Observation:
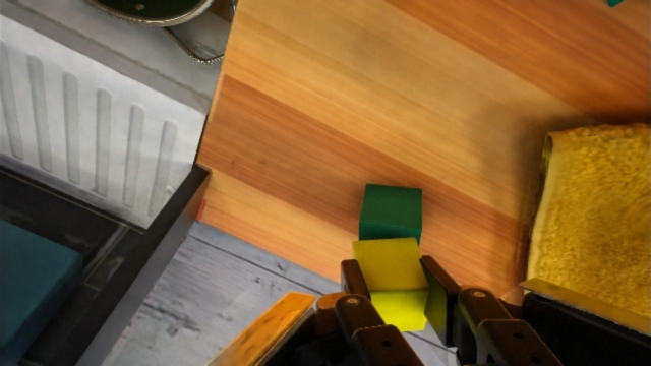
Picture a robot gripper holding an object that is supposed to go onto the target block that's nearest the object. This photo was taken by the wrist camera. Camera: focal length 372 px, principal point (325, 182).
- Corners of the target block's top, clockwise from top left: (358, 221), (422, 229), (415, 269), (357, 261)
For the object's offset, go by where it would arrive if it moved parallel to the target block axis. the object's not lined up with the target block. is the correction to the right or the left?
to the right
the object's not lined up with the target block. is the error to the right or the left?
to the left
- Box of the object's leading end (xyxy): [351, 236, 415, 282]
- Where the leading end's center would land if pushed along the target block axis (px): (383, 250)
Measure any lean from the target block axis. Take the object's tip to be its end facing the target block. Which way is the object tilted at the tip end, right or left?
Left
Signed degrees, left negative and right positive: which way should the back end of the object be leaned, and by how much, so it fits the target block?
-15°
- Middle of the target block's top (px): (388, 246)
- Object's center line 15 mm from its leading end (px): (387, 285)
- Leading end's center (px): (382, 260)
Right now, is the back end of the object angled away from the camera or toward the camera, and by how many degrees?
Toward the camera, 4 degrees
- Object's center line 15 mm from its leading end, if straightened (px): (379, 286)
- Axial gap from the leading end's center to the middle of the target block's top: 6 mm
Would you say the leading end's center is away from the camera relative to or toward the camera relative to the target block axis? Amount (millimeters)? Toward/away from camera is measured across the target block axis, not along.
Away, 4 mm
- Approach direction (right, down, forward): [0.20, -0.63, 0.75]
